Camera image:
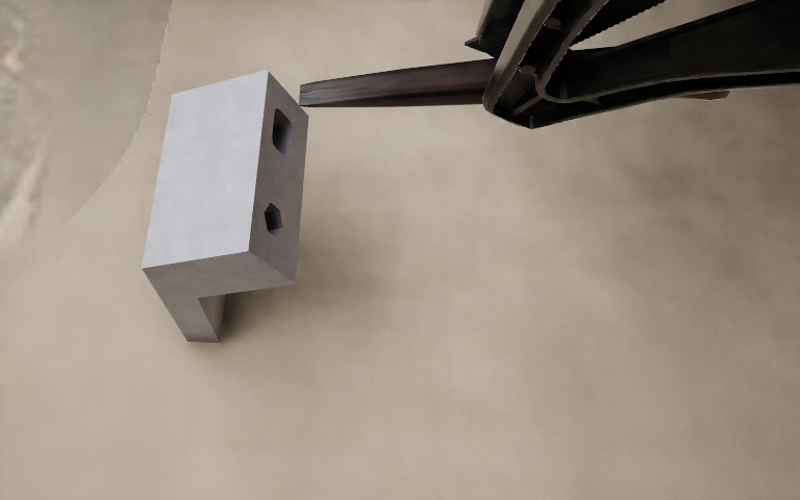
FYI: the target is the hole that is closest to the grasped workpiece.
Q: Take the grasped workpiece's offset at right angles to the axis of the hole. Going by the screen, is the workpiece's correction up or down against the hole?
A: The correction is down on the screen.
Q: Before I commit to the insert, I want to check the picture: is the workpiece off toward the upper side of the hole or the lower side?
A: It's off toward the upper side in the picture.
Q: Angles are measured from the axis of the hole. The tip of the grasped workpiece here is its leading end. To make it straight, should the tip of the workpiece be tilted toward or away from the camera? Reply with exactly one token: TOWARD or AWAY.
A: AWAY
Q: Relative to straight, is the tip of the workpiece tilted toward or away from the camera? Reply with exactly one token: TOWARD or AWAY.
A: TOWARD
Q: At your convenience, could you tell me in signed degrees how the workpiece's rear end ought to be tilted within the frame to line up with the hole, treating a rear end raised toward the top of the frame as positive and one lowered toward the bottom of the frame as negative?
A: +9°
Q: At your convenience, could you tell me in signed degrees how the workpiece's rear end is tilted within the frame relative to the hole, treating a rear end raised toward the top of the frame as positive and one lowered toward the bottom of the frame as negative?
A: -9°
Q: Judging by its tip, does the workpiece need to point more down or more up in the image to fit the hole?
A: down
